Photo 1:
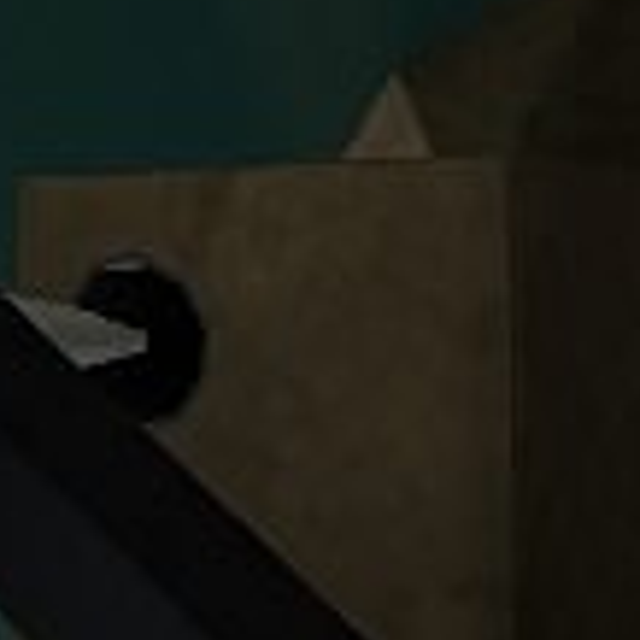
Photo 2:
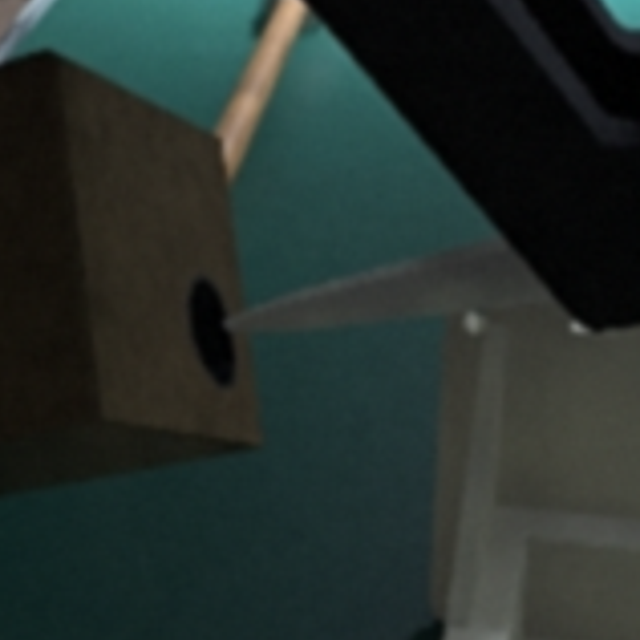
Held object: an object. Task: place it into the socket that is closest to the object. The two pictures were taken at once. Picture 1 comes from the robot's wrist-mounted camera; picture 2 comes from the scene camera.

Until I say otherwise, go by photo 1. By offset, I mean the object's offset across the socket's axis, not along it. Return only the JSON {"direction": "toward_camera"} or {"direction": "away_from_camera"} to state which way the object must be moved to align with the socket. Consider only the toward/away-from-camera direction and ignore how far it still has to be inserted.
{"direction": "away_from_camera"}

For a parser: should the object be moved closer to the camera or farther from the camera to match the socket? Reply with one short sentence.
It should be moved farther from the camera.
